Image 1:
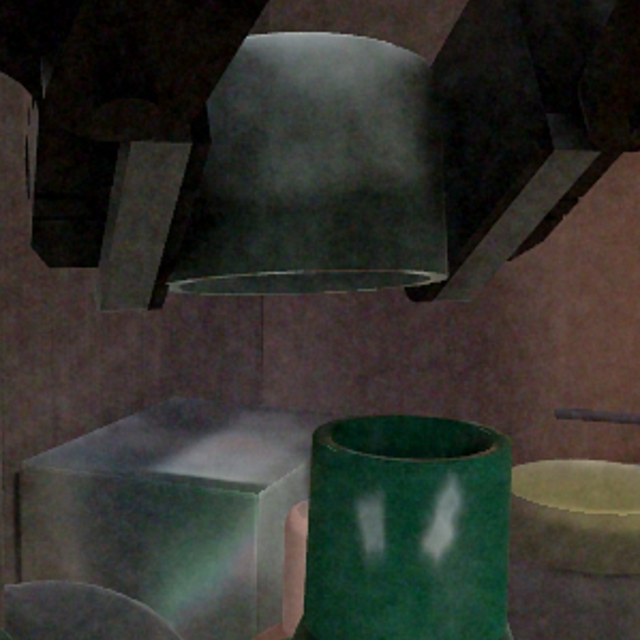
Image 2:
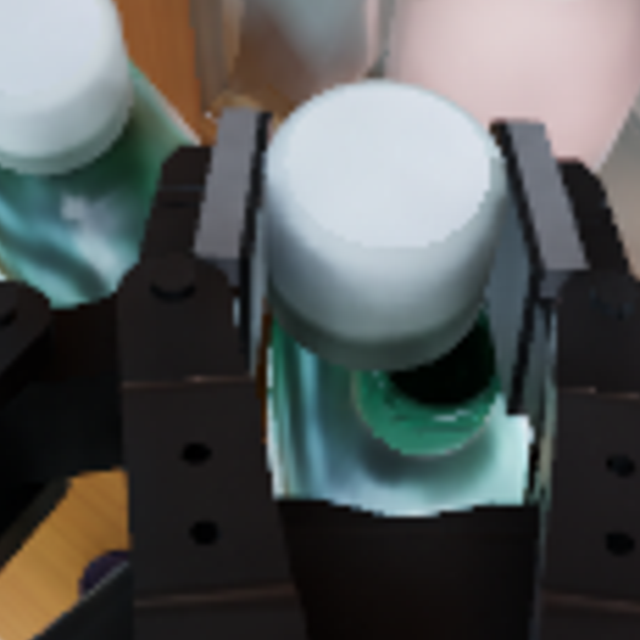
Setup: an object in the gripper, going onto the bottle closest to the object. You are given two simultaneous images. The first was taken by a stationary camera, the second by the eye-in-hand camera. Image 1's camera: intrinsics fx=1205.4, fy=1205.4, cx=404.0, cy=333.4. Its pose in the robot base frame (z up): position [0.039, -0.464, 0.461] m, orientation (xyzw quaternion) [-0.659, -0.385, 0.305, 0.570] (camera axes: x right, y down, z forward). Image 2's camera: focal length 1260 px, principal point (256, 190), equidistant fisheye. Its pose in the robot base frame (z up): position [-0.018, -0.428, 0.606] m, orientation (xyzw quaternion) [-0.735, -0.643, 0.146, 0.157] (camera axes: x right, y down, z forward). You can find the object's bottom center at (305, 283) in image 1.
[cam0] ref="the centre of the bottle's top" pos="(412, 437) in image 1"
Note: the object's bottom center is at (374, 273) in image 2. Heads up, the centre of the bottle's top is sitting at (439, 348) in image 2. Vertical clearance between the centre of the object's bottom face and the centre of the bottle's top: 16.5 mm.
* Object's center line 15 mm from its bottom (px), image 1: (299, 146)
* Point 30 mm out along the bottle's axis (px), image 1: (423, 162)
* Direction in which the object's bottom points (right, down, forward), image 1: [0.04, 1.00, -0.04]
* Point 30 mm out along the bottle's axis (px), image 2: (469, 275)
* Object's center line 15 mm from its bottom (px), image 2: (382, 207)
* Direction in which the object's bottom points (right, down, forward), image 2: [0.00, 0.60, 0.80]
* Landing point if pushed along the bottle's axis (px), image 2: (366, 312)
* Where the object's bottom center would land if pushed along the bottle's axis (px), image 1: (301, 431)
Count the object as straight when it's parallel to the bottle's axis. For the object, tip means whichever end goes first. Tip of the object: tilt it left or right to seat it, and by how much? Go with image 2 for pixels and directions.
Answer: Left by 3.5°
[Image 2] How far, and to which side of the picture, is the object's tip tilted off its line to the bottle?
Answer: 3.5° to the right
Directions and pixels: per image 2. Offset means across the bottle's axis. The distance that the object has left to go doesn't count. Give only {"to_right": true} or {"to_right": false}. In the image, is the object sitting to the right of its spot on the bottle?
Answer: {"to_right": false}
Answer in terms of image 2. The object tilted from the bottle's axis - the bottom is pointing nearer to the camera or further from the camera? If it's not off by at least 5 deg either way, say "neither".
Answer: Nearer
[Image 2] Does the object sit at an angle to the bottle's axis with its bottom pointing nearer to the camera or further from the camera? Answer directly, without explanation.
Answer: Nearer
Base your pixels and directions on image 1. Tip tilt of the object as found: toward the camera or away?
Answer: As found, the tip is tilted 11.7° toward the camera.
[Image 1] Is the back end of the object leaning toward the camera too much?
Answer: No
